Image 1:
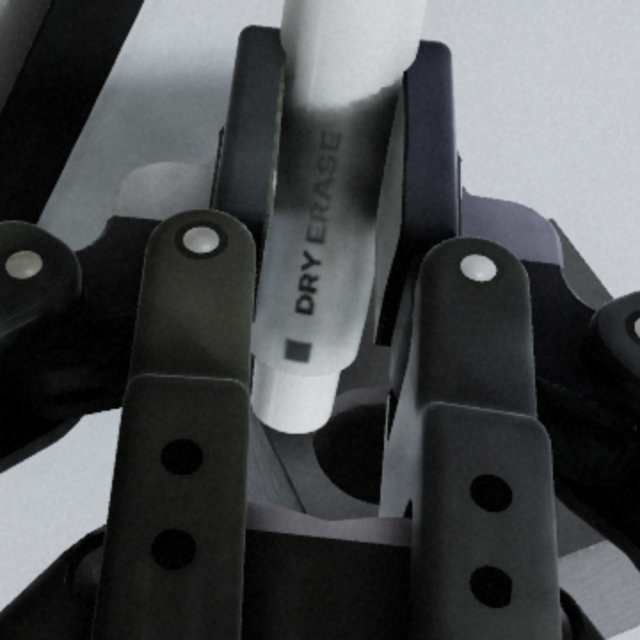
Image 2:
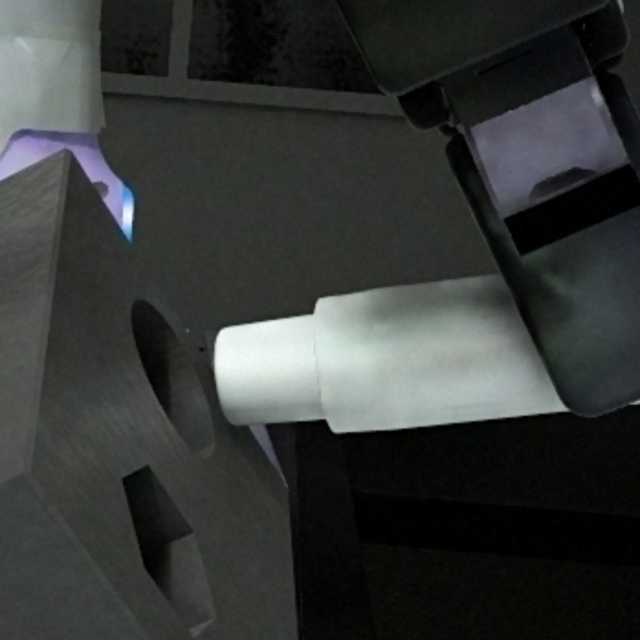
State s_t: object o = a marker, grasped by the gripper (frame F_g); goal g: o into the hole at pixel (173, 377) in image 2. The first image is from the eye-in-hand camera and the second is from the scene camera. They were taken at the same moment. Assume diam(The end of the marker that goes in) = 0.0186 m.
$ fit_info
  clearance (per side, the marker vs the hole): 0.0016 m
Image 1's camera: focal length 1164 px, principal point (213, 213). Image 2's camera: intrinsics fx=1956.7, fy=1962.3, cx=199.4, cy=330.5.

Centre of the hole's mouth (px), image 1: (379, 444)
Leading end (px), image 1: (290, 409)
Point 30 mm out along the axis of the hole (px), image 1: (414, 337)
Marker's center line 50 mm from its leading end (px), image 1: (332, 138)
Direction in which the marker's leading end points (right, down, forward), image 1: [-0.09, 0.85, 0.51]
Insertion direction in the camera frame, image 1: [-0.06, 0.66, 0.75]
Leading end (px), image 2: (224, 377)
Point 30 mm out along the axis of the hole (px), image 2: (387, 277)
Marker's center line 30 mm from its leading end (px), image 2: (447, 351)
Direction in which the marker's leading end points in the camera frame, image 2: [-0.97, 0.12, 0.23]
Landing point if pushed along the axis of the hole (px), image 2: (210, 384)
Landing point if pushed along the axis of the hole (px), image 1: (289, 416)
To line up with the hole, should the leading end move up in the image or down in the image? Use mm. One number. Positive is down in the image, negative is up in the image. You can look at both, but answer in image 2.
-2.8
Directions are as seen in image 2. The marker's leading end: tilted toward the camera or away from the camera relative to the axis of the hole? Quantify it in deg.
Toward, 0.6 degrees
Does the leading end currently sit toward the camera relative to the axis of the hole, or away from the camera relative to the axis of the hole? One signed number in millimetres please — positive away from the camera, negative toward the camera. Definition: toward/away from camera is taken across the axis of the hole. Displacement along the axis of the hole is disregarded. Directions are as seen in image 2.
+15.1
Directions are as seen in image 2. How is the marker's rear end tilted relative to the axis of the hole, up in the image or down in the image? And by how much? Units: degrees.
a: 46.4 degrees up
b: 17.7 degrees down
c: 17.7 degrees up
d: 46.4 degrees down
b
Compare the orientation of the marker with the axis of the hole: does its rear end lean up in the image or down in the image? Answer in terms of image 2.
Down
